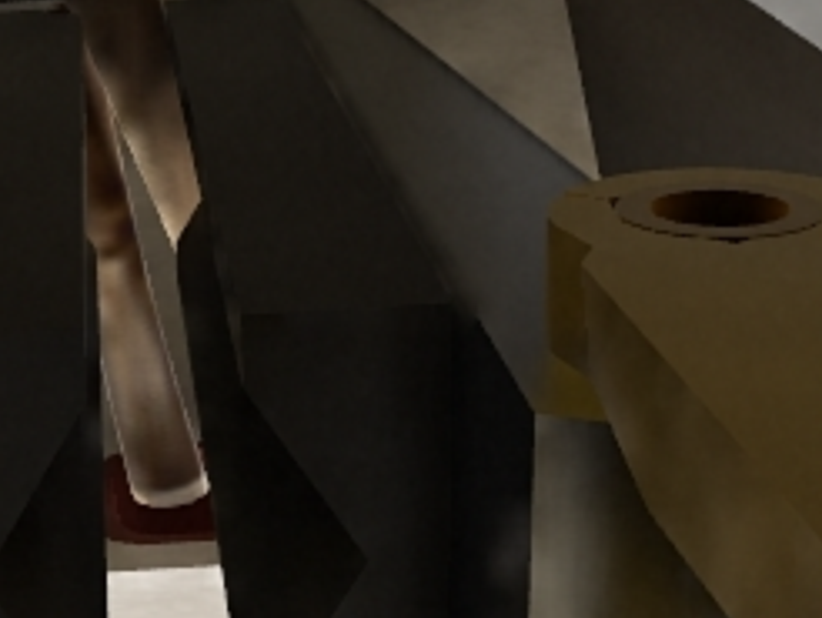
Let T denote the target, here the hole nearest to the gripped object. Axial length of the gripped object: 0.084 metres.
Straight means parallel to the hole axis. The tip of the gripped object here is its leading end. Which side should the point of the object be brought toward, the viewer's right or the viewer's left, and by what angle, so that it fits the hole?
The viewer's left, 8°
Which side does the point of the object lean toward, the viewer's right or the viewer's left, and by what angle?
The viewer's right, 8°
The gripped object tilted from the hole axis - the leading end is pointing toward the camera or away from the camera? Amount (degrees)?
toward, 1°
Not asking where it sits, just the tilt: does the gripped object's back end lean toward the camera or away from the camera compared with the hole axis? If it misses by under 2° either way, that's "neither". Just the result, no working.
neither
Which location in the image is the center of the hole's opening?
(249, 485)
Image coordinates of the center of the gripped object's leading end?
(246, 484)
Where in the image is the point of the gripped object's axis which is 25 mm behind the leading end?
(197, 348)
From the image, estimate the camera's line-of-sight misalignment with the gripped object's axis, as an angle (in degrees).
30°
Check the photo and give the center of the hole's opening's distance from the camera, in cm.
18.7 cm
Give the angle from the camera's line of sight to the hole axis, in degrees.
28°
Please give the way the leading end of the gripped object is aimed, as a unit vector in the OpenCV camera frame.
[0.25, 0.49, 0.83]
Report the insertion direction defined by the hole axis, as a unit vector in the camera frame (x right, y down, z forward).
[0.11, 0.49, 0.86]
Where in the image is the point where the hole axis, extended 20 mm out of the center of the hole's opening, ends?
(245, 379)
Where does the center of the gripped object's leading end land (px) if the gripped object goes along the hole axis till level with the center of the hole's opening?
(246, 487)
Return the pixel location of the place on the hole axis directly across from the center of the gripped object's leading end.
(249, 482)
